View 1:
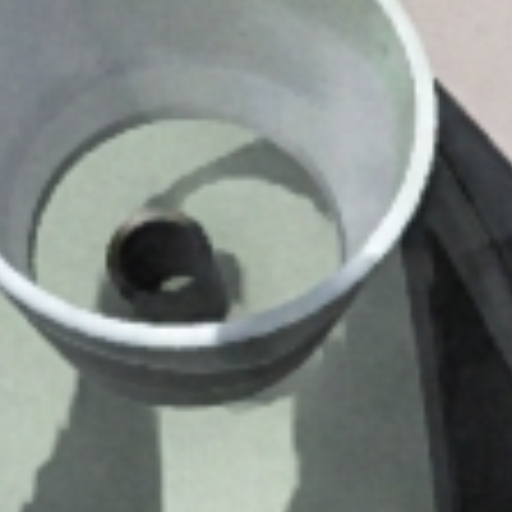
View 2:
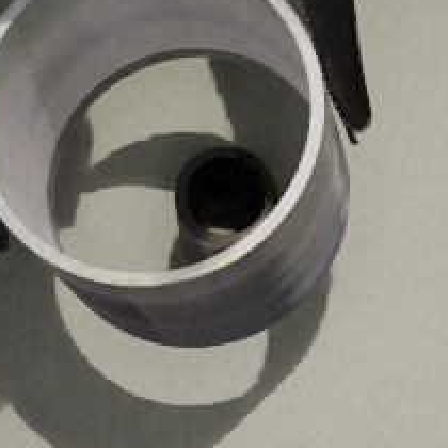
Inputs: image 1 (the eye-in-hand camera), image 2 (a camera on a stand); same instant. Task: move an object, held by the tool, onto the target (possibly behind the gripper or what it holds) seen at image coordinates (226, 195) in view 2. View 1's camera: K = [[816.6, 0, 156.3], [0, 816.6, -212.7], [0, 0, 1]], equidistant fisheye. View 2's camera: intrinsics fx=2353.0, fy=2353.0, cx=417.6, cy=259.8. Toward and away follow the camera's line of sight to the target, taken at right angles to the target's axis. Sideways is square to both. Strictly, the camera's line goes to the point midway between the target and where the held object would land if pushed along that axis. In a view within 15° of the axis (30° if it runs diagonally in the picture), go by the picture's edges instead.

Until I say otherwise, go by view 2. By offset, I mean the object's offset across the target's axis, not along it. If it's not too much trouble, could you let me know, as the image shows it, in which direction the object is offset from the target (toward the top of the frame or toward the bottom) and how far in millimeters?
Toward the bottom of the frame, 0.8 mm
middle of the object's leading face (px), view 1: (186, 251)
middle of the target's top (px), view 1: (158, 255)
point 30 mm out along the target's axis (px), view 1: (124, 188)
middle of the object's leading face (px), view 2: (196, 195)
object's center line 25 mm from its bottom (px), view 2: (175, 161)
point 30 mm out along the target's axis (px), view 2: (224, 156)
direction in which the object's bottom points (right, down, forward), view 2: [0.04, 0.19, 0.98]
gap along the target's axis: 3.3 mm
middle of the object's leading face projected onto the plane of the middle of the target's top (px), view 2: (196, 199)
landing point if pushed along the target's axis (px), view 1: (189, 257)
